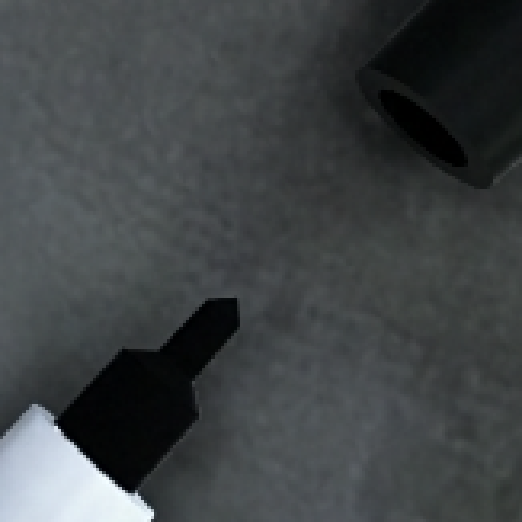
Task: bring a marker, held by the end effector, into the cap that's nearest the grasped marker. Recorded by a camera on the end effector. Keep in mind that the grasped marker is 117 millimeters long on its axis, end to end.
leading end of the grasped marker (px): (237, 297)
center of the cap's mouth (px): (422, 127)
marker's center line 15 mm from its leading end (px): (134, 412)
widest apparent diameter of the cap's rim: 114 px
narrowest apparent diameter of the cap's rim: 30 px
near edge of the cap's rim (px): (433, 117)
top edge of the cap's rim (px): (379, 90)
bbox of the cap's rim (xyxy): [378, 89, 467, 166]
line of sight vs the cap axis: 75°
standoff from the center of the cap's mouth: 24.7 mm
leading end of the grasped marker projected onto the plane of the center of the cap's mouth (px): (424, 121)
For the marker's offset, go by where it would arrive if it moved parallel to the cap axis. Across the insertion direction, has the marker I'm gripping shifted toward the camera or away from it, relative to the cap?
It has shifted toward the camera.
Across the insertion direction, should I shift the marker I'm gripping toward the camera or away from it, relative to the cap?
I should shift it away from the camera.
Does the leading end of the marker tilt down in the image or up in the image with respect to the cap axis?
up
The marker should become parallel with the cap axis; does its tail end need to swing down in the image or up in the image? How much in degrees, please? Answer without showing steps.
4° up
